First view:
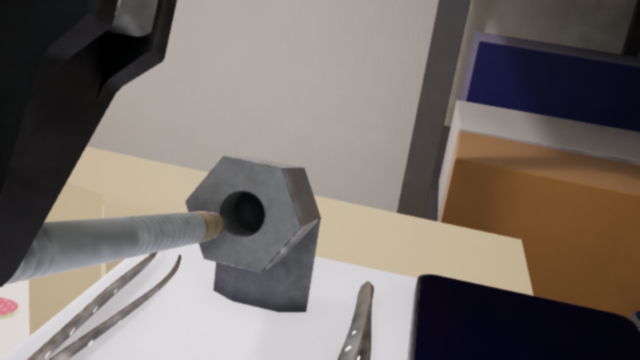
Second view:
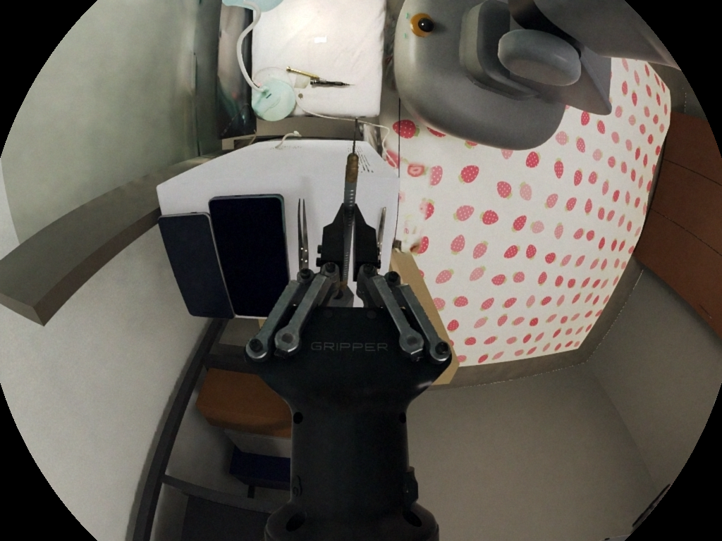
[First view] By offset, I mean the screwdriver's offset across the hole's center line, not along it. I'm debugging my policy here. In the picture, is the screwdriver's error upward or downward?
Downward

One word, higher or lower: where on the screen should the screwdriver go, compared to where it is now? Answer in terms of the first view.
higher

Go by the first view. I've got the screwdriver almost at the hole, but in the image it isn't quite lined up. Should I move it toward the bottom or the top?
top

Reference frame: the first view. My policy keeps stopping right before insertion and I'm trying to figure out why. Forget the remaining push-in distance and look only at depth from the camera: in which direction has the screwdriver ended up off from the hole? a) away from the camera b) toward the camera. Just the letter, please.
a

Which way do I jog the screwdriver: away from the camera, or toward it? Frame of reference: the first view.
toward

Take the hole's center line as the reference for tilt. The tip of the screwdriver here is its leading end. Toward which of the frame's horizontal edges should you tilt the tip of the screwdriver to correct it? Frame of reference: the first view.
Toward the top edge

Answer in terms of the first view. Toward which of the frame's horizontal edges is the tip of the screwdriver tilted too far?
Toward the bottom edge
